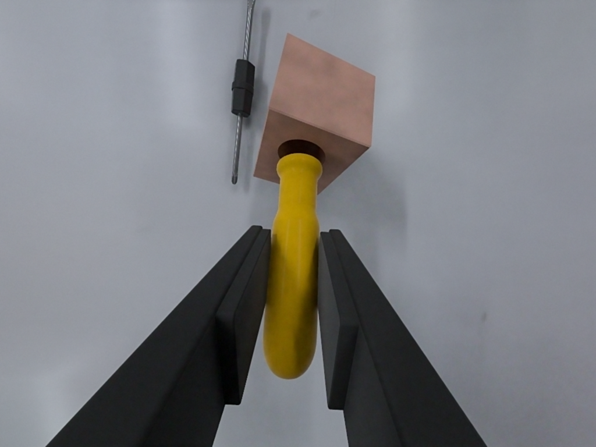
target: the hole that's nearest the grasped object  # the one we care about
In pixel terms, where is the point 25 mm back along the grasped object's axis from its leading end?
(296,221)
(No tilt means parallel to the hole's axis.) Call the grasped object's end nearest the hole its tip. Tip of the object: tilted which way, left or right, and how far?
6° to the left
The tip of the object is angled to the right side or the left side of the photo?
It is angled to the left side.
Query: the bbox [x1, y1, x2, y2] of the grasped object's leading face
[277, 151, 322, 177]
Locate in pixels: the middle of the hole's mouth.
(301,156)
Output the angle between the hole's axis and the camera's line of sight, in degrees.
55
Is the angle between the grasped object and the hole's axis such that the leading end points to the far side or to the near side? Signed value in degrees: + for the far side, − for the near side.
1
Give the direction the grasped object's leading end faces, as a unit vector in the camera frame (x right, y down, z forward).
[0.05, -0.95, 0.30]
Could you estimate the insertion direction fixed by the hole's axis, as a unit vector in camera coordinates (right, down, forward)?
[0.15, -0.94, 0.29]
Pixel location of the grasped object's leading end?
(299,165)
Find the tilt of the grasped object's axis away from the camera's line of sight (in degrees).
57
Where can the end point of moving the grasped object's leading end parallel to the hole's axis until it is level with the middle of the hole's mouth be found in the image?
(300,158)
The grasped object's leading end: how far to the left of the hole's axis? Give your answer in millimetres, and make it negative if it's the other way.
0.0
